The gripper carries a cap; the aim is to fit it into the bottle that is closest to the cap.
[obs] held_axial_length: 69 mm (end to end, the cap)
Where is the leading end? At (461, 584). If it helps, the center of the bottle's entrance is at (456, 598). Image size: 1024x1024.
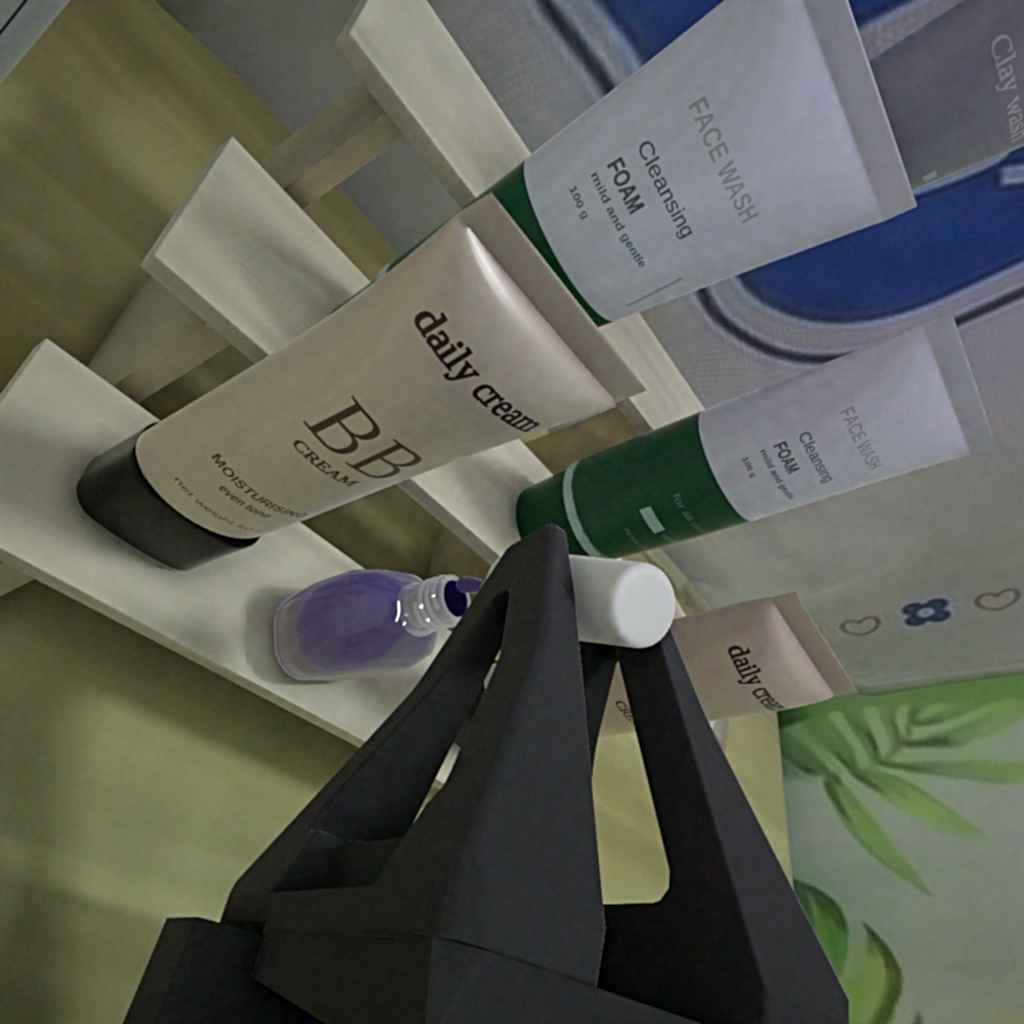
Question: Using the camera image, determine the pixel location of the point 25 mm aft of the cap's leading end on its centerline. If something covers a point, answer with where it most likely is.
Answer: (513, 590)

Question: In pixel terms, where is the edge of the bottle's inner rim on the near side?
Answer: (445, 601)

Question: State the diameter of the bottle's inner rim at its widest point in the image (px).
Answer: 37

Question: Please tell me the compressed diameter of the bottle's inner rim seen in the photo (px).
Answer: 22

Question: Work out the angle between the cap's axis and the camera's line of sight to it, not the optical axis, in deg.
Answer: 26

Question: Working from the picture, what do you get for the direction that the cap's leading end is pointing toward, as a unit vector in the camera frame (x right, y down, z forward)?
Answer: [-0.50, 0.03, 0.87]

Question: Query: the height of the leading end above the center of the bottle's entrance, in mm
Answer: 3

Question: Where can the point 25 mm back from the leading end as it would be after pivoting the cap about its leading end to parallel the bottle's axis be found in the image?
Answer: (547, 558)

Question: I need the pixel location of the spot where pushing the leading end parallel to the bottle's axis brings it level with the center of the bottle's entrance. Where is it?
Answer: (452, 586)

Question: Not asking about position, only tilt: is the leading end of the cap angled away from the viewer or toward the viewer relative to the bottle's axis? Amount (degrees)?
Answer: 29° away

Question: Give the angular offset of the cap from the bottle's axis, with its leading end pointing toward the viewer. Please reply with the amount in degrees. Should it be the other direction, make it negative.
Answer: -29

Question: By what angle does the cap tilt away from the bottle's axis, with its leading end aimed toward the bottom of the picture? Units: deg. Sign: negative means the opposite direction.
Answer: -10

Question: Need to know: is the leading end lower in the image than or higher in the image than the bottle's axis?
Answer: Higher

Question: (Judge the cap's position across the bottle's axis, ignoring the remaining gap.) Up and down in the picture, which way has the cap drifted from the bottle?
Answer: Up
